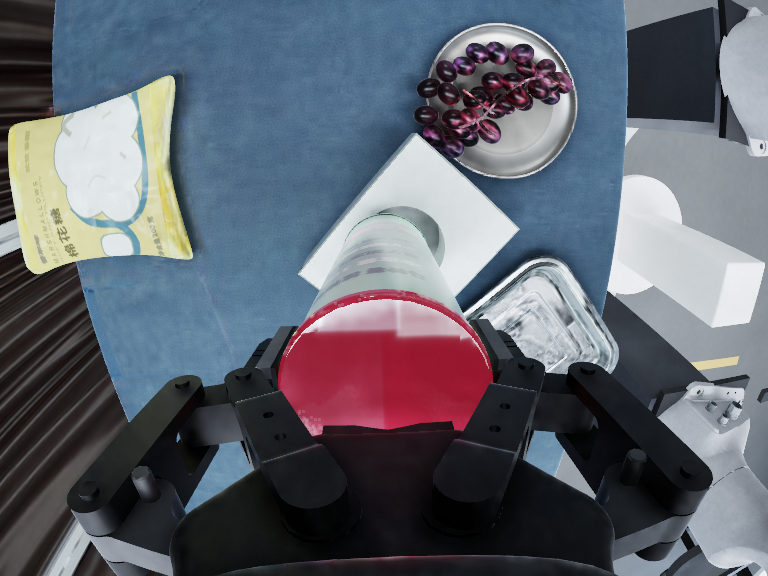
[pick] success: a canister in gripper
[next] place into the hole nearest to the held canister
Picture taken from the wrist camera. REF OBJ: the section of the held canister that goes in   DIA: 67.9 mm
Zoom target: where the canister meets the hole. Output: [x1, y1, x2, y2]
[220, 110, 590, 480]
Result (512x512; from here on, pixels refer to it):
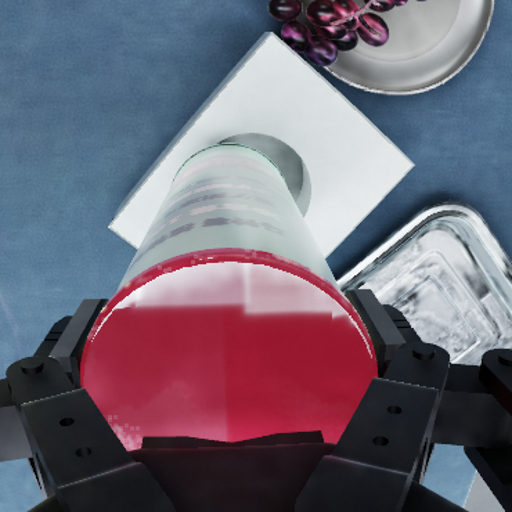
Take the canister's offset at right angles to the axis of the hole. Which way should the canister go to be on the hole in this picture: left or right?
right
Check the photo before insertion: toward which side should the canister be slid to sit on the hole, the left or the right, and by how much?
The right, 13.2 mm
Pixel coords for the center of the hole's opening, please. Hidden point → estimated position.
(251, 192)
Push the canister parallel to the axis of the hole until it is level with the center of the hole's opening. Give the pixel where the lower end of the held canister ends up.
(228, 200)
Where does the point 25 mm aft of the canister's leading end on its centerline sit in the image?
(228, 213)
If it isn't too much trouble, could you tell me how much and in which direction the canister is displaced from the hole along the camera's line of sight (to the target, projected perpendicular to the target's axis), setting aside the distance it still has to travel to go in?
3.6 mm away from the camera
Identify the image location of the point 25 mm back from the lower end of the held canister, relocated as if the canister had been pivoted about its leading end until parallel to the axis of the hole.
(229, 217)
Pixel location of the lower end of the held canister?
(228, 202)
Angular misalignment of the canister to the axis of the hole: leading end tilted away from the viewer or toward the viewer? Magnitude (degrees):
5.1° away
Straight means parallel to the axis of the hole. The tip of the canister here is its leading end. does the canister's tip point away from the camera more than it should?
yes
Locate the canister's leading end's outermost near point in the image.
(223, 143)
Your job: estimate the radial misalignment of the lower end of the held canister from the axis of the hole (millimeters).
13.6
